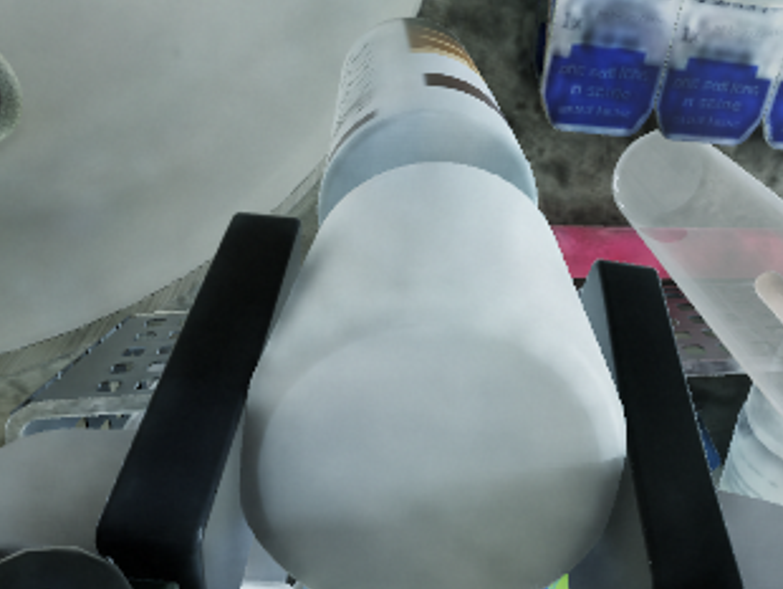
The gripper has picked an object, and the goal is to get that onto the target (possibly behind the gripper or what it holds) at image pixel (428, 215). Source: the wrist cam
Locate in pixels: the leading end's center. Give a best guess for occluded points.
(434, 282)
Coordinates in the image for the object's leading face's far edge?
(449, 393)
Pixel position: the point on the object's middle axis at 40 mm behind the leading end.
(430, 480)
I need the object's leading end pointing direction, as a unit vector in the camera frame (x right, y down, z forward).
[-0.02, -0.31, 0.95]
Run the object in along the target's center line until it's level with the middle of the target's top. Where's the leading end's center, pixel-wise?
(426, 227)
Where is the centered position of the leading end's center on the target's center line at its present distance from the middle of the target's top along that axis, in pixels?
(436, 268)
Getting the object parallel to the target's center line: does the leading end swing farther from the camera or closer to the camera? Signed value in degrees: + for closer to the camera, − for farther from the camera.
6.9
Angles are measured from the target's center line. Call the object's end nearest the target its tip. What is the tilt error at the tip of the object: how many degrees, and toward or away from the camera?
6.9° away from the camera
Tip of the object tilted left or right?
Right
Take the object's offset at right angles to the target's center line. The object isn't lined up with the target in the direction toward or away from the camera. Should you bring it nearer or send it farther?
Nearer
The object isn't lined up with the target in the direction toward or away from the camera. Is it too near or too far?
Too far
